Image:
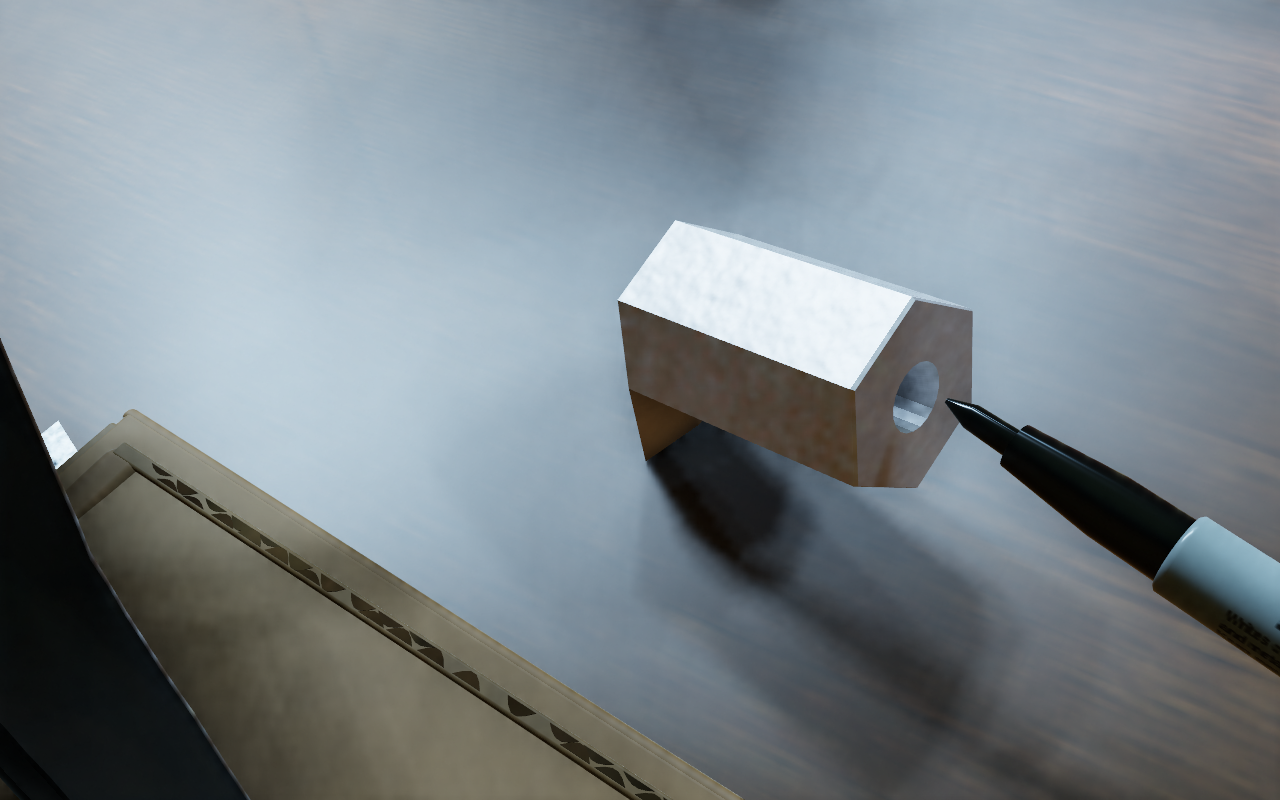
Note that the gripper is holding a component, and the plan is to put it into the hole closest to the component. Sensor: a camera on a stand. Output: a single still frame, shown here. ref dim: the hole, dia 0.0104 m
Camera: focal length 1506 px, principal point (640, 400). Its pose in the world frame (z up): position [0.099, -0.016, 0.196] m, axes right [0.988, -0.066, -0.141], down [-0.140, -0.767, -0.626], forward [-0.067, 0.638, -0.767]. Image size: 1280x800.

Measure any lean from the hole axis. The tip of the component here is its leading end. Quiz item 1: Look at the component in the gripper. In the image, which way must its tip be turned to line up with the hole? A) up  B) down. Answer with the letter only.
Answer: B
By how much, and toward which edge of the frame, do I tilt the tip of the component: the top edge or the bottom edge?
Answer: 13° toward the bottom edge
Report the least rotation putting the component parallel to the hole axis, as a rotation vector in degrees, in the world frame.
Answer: [-13, -12, 3]
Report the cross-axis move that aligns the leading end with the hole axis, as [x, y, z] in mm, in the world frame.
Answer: [1.4, 0.4, -3.3]
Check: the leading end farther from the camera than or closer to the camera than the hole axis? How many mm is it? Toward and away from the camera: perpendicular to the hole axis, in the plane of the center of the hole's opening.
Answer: 3 mm closer
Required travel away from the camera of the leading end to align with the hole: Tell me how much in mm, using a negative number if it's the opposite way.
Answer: 3
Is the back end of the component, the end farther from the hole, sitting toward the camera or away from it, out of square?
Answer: Away from it
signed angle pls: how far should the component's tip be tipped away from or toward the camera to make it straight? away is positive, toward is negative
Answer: +12°
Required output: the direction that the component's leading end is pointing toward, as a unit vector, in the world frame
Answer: [-0.66, 0.74, 0.09]
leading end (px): (946, 400)
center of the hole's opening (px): (916, 397)
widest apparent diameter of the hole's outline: 76 px
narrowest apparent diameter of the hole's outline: 39 px
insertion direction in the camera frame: [-0.70, -0.31, 0.65]
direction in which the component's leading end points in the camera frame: [-0.72, -0.53, 0.45]
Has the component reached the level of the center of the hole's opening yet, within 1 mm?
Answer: no
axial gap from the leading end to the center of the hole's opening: 7 mm
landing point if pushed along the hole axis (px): (906, 385)
